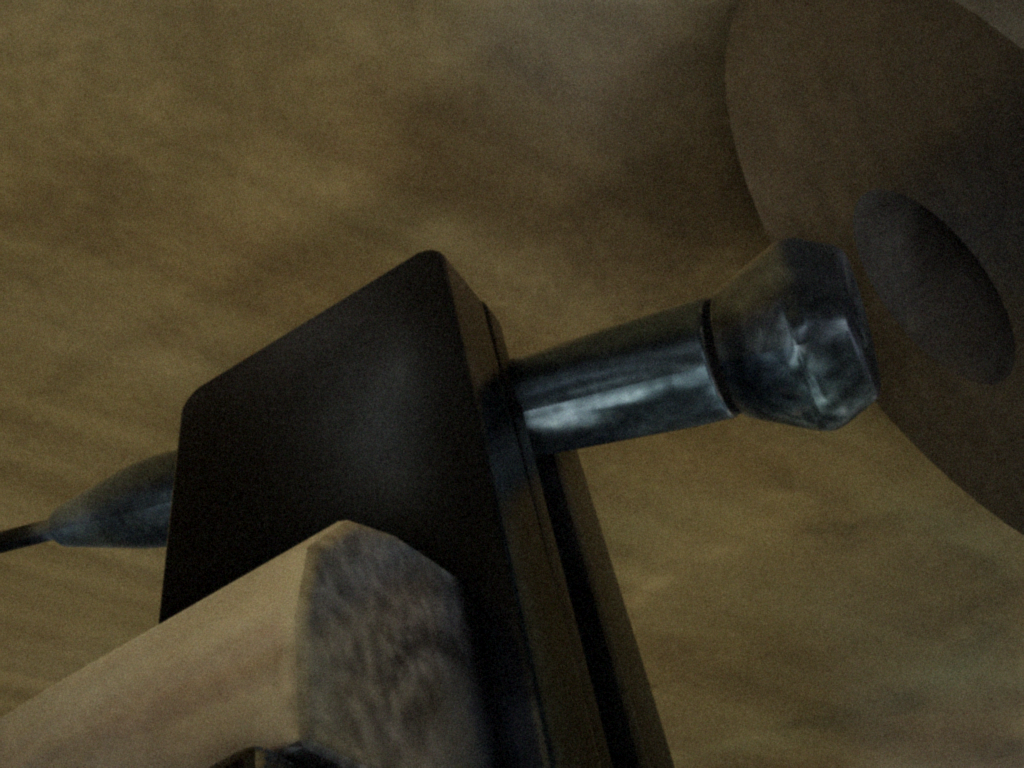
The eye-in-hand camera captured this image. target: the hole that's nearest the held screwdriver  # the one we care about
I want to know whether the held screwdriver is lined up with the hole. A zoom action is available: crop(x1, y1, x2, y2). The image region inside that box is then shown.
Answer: crop(404, 80, 1024, 700)
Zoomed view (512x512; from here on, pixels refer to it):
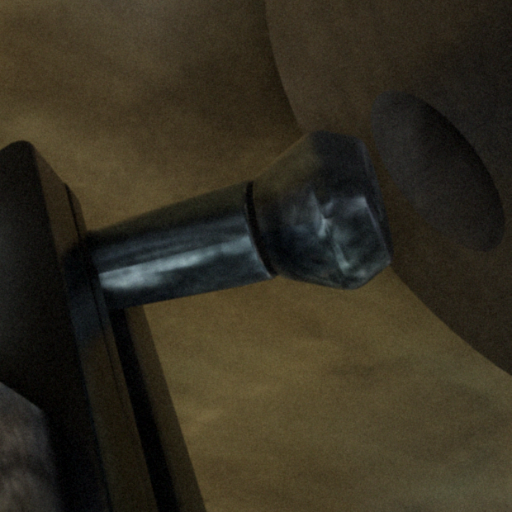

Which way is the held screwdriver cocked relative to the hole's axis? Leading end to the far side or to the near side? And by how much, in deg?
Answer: near side, 25°

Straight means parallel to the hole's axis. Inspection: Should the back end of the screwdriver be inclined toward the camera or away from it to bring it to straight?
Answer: The back end should be inclined 25° toward the camera.

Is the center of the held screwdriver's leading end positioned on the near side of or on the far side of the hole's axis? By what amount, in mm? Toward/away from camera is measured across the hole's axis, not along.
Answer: near side, 0.6 mm

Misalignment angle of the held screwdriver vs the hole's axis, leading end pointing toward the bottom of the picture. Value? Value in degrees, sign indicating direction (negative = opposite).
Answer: 19

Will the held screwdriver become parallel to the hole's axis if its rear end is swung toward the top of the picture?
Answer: no

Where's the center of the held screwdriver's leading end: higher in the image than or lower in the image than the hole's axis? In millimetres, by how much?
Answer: higher, 0.4 mm
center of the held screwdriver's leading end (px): (380, 198)
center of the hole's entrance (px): (432, 172)
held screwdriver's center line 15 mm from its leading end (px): (172, 251)
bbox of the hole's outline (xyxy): [370, 90, 504, 251]
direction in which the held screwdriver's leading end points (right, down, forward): [0.87, -0.24, -0.43]
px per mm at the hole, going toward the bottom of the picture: 15.1
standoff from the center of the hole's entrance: 4.1 mm
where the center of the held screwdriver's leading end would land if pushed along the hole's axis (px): (432, 165)
